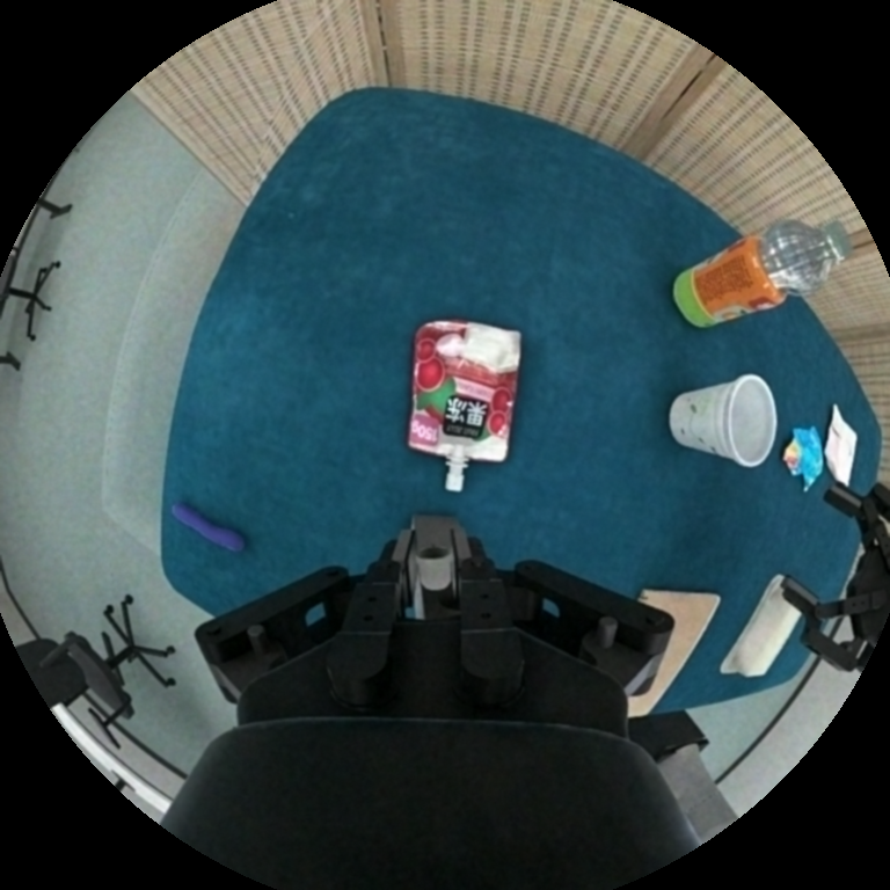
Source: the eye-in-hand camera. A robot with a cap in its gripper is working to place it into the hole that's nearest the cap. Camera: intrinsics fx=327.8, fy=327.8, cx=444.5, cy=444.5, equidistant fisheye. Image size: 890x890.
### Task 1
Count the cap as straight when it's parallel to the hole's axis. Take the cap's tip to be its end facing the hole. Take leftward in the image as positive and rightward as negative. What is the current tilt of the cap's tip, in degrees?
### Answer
-9°
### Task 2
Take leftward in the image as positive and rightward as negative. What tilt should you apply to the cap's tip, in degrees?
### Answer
9°
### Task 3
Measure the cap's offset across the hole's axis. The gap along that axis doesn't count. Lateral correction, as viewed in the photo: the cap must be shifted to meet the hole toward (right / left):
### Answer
Right
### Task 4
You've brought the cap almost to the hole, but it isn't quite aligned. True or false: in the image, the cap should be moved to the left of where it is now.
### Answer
False
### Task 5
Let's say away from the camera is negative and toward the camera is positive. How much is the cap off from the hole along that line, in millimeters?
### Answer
-4.1 mm
